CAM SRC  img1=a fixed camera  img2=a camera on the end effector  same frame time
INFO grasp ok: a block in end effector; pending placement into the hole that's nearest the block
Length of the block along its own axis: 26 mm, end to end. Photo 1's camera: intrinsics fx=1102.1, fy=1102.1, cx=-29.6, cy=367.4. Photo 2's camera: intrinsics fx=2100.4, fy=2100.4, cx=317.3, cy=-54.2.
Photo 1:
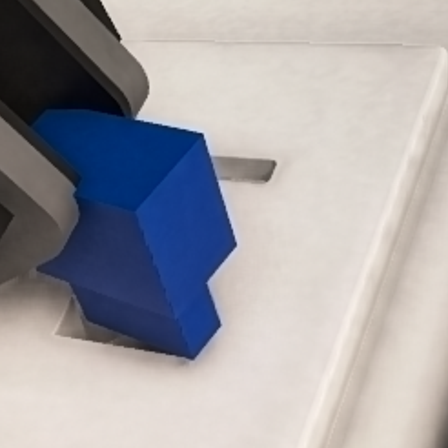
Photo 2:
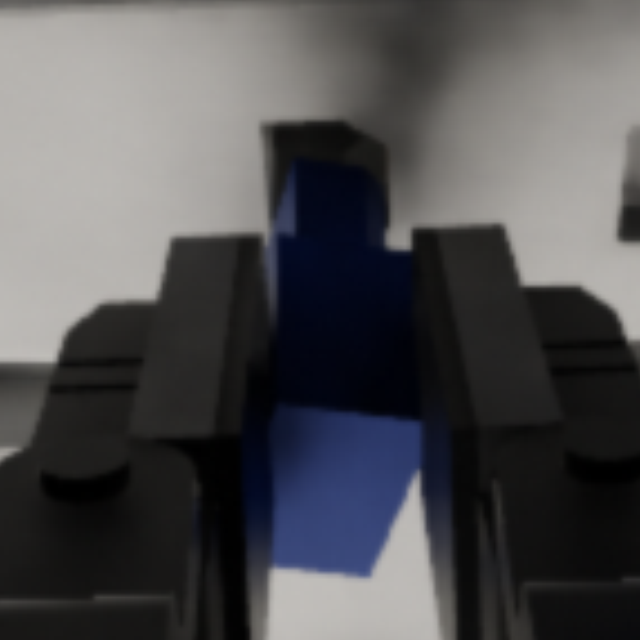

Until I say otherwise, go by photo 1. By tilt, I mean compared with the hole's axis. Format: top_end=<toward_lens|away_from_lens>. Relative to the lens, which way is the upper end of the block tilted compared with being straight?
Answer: top_end=away_from_lens
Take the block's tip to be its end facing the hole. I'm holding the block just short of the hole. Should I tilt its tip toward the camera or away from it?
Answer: Away from the camera.
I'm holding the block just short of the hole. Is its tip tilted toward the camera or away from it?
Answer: Toward the camera.
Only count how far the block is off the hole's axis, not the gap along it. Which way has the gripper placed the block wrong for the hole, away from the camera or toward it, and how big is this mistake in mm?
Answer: Toward the camera, 2.6 mm.
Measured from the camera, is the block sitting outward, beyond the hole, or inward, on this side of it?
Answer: Inward
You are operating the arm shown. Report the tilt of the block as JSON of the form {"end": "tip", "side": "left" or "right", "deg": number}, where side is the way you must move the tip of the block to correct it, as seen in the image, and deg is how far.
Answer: {"end": "tip", "side": "left", "deg": 4}
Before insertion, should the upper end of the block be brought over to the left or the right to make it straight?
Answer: right
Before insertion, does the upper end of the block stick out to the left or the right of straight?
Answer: left
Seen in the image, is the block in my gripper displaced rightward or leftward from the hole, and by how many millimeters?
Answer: Rightward, 2.6 mm
